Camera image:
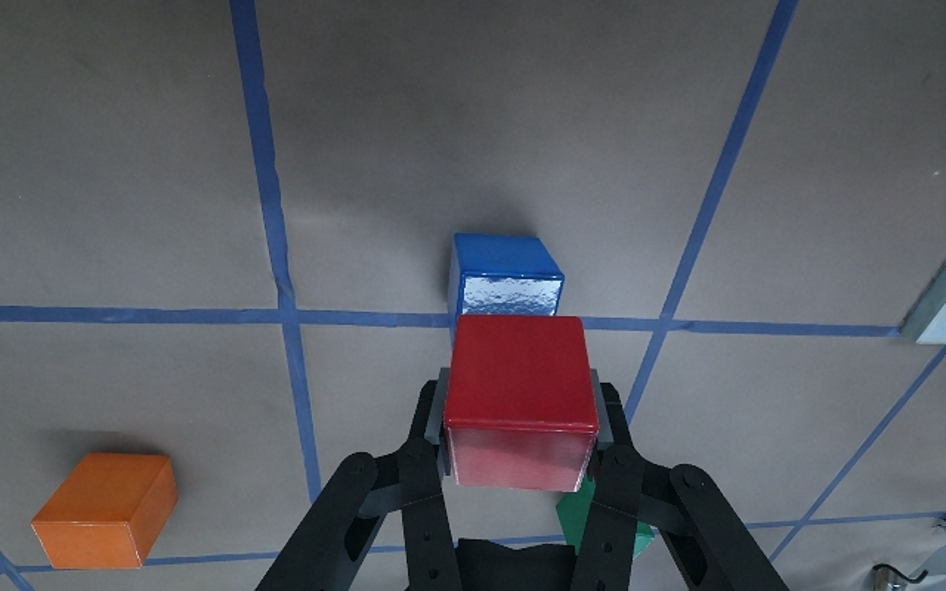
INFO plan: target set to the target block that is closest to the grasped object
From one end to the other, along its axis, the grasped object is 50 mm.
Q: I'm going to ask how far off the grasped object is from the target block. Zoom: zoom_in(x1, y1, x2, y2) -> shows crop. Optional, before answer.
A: zoom_in(290, 190, 620, 520)
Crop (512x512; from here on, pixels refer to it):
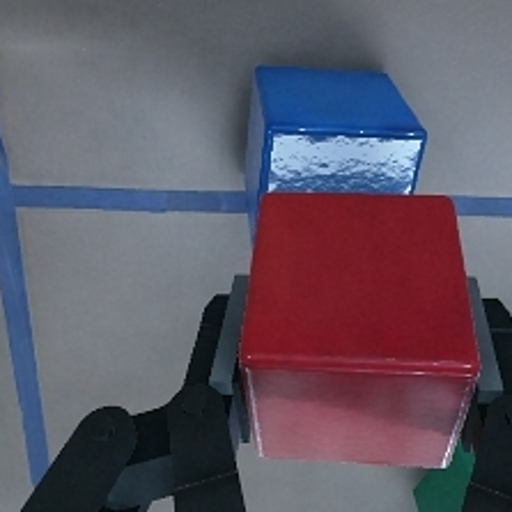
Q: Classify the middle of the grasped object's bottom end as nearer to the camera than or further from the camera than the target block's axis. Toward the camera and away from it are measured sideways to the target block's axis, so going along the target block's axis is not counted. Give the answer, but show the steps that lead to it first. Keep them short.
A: Leading end at (353, 249), target block at (338, 200)
Gap along the axis ≈ 22.3 mm
Pushed straight on, it lands at (338, 205)
Its miss has a component of 5.1 px further from the camera
Scale that way ≈ 2.63 px/mm
Offset = 5.1 / 2.63 = 1.9 mm
So: further
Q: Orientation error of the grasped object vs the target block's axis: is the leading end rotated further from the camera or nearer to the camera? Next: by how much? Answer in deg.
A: nearer, 10 degrees
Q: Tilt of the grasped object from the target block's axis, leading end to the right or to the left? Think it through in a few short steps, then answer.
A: Leading end at (353, 249)
30 mm back along its center line: (353, 344)
If it were straight, that would be at (379, 325)
The difference has a component of 30.2 px to the left
At about 4.1 px/mm, that's 30.2 / 4.1 = 7.4 mm
Its rear end leans asin(7.4 / 30) = 14° that way, so its leading end points to the right
So: right
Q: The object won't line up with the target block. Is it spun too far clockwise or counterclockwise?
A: It's spun 9° too far counterclockwise.
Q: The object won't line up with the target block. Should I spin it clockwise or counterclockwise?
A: Spin it 9° clockwise.
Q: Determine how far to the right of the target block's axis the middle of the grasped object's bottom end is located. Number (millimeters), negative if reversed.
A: -0.5
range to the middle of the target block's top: 19.8 cm
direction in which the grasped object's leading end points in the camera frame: [0.07, -0.68, 0.73]
